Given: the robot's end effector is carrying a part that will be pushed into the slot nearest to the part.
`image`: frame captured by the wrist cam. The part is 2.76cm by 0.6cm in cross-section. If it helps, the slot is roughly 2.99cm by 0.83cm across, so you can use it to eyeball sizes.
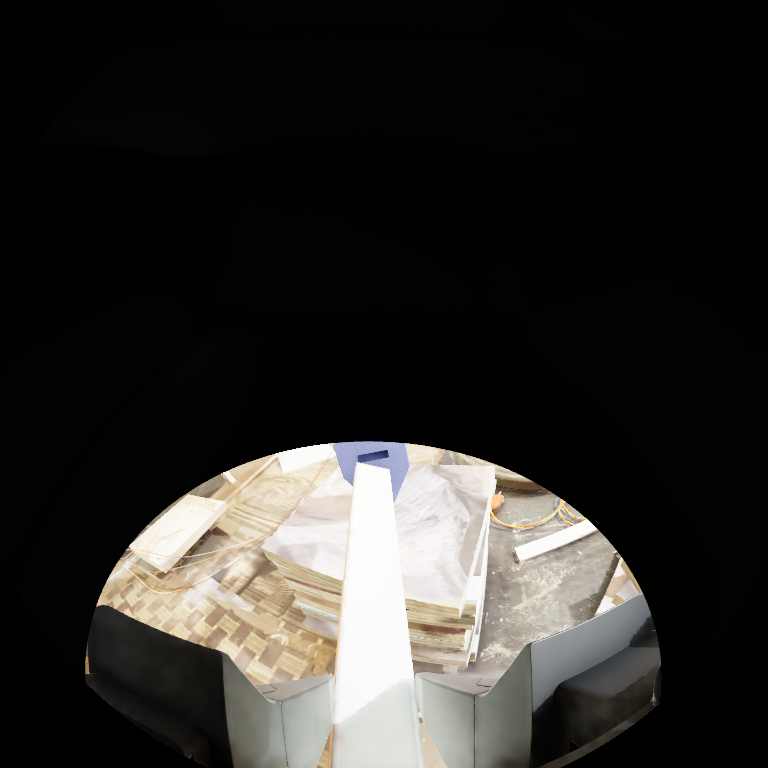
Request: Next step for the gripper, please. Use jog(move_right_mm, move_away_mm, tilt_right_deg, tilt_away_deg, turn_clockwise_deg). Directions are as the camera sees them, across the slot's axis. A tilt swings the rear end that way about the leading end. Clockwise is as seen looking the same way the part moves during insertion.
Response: jog(0.0, 4.1, 0, 4, -27)

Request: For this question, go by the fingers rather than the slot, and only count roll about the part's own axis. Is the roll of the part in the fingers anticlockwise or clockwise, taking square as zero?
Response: clockwise

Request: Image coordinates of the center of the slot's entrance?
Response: [372, 456]

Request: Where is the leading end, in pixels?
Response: [372, 468]

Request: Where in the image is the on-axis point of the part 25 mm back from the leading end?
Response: [372, 484]

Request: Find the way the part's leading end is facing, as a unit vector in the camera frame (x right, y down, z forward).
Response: [-0.04, -0.20, 0.98]

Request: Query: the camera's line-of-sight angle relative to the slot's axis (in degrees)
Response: 30

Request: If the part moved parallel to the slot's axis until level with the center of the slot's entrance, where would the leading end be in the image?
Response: [372, 452]

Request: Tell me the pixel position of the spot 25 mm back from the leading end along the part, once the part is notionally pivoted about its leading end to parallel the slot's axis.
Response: [372, 486]
